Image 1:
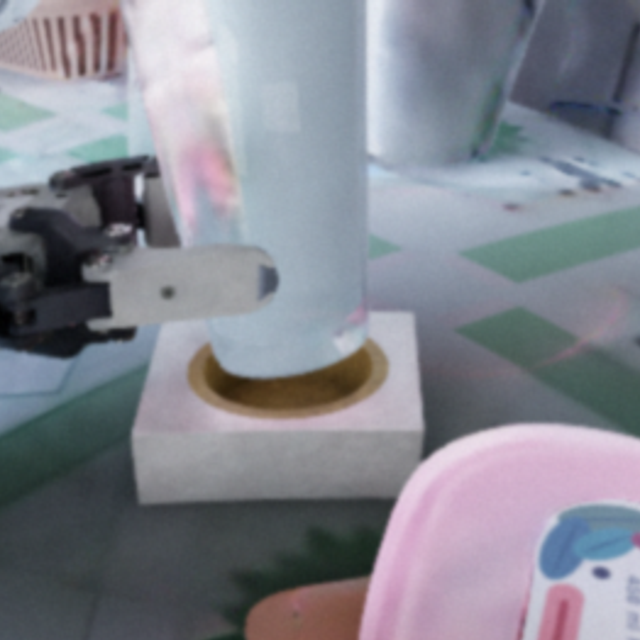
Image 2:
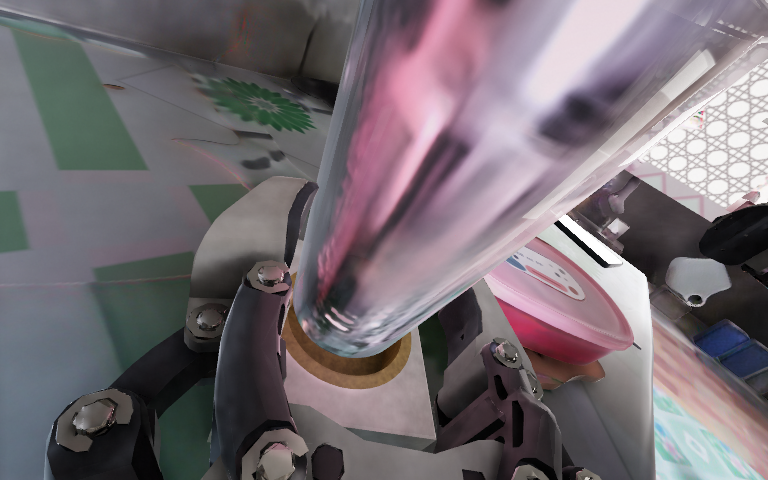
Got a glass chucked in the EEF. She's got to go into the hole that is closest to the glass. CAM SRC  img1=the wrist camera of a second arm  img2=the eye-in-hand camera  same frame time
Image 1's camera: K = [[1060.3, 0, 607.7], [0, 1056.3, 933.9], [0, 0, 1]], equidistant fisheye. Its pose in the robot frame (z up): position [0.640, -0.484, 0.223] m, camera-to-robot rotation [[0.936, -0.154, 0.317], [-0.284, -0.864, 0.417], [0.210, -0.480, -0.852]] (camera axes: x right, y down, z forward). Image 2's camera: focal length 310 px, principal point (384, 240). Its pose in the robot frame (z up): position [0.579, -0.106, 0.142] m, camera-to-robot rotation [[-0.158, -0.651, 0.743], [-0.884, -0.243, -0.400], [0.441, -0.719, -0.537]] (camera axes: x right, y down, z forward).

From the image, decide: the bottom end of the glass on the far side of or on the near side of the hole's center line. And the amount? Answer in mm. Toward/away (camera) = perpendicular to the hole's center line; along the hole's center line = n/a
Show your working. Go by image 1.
Image 1: leading end at (293, 344), hole at (288, 365)
Image 2: leading end at (349, 304), hole at (348, 316)
Let g be the gap along the axis, d the offset away from image 1's camera, and s the offset to the right in image 1
s ≈ 1.6 mm
In image 1 it looks 7.3 mm out along the axis: 0.86 g + 0.51 d = 7.3
In image 2 it looks -2.9 mm across the axis (right is positive): -0.9 d - 0.44 s = -2.9
Solving: g = 7.0 mm, d = 2.4 mm
Answer: 2.4 mm to the far side

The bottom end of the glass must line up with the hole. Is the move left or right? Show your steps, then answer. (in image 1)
Leading end at (293, 344), hole at (288, 365)
Gap along the axis ≈ 7.0 mm
Pushed straight in, it lands at (292, 361)
Its miss has a component of 4.6 px right
Scale that way ≈ 2.93 px/mm
Offset = 4.6 / 2.93 = 1.6 mm
Answer: Left

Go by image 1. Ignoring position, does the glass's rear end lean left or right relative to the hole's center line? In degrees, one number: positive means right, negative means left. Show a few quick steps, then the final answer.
Leading end at (293, 344)
50 mm back along its center line: (272, 212)
If it were straight, that would be at (299, 213)
The difference has a component of 26.8 px left
At about 3.21 px/mm, that's 26.8 / 3.21 = 8.3 mm
Its rear end leans asin(8.3 / 50) = 10° that way, so its leading end points right
Answer: -10

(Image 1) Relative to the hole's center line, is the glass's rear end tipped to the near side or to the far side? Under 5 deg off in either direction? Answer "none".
none

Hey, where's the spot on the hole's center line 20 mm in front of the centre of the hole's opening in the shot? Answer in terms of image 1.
(289, 315)

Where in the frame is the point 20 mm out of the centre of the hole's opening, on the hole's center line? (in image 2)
(365, 290)

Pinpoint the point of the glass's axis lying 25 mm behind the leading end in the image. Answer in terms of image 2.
(368, 274)

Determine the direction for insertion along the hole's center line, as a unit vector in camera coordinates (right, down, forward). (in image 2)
[-0.44, 0.72, 0.54]

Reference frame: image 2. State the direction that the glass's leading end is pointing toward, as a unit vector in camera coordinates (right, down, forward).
[-0.39, 0.62, 0.68]

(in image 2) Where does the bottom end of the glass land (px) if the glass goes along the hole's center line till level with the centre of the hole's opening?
(343, 312)
